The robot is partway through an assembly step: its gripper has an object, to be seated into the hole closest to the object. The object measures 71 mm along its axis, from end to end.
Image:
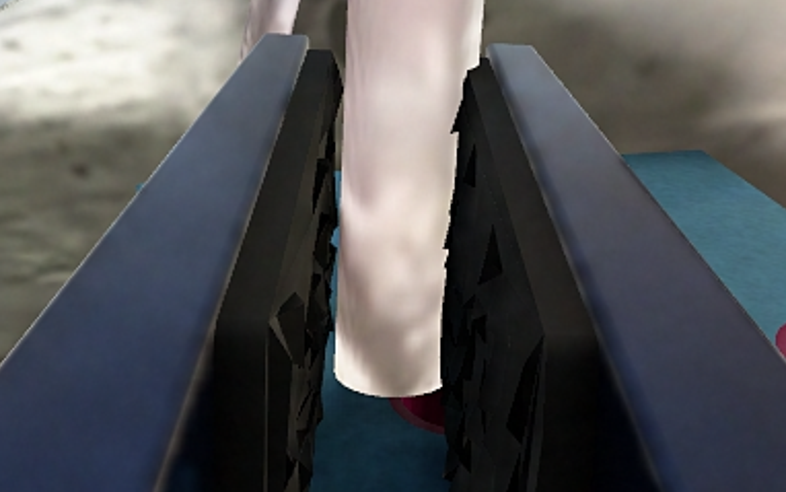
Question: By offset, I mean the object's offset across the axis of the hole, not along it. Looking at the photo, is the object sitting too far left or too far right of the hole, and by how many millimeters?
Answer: Too far left, 6.4 mm
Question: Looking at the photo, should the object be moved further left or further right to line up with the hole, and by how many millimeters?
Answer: Further right, 6.4 mm
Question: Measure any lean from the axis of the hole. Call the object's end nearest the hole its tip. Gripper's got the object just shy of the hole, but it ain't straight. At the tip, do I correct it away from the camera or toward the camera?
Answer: Away
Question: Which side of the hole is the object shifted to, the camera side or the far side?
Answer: The camera side, 0.9 mm.
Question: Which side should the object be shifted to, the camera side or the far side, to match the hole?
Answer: The far side, 0.9 mm.
